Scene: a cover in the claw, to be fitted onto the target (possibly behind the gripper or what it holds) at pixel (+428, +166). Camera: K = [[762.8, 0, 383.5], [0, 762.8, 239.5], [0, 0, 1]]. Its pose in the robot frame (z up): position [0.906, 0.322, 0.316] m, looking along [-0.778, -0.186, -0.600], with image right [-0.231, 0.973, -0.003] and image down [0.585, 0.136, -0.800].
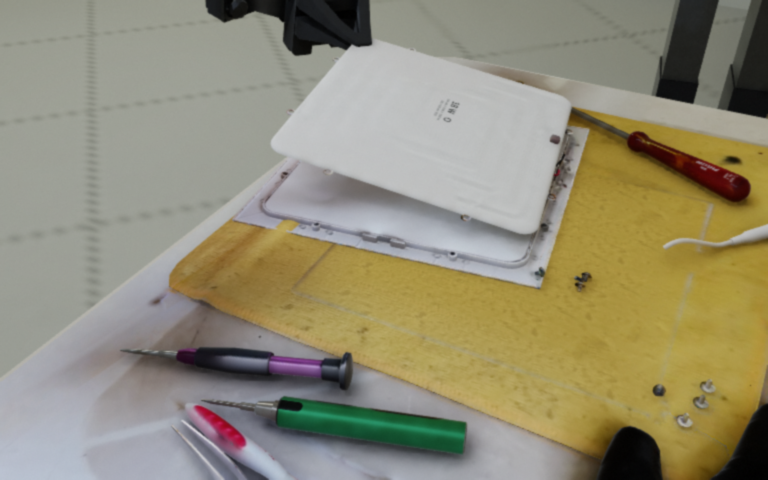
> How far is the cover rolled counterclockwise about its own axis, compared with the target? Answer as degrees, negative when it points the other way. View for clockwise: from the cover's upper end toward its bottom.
+1
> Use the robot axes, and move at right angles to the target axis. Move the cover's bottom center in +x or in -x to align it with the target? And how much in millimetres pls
21.5 mm +x
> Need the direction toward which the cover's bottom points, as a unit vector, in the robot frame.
[-0.06, -0.17, -0.98]
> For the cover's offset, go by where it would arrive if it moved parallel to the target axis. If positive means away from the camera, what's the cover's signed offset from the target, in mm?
+21.1 mm
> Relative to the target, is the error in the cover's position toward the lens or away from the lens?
Away from the lens
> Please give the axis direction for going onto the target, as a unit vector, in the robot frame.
[0.00, 0.00, -1.00]
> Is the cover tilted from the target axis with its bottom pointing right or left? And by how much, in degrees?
9° left
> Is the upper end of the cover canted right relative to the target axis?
Yes
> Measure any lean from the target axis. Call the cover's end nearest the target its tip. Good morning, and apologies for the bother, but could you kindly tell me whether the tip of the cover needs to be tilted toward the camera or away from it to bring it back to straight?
Toward
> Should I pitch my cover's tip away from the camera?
No.
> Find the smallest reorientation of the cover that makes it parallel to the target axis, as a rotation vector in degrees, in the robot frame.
[10, -3, 0]
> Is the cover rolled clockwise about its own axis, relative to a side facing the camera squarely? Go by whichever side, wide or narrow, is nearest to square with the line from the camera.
Yes
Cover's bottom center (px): (434, 123)
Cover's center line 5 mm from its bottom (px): (436, 117)
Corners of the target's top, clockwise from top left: (352, 92), (581, 128), (536, 274), (246, 212)
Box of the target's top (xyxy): [246, 92, 581, 274]
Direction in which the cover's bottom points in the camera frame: [-0.15, 0.73, 0.67]
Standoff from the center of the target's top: 26.5 mm
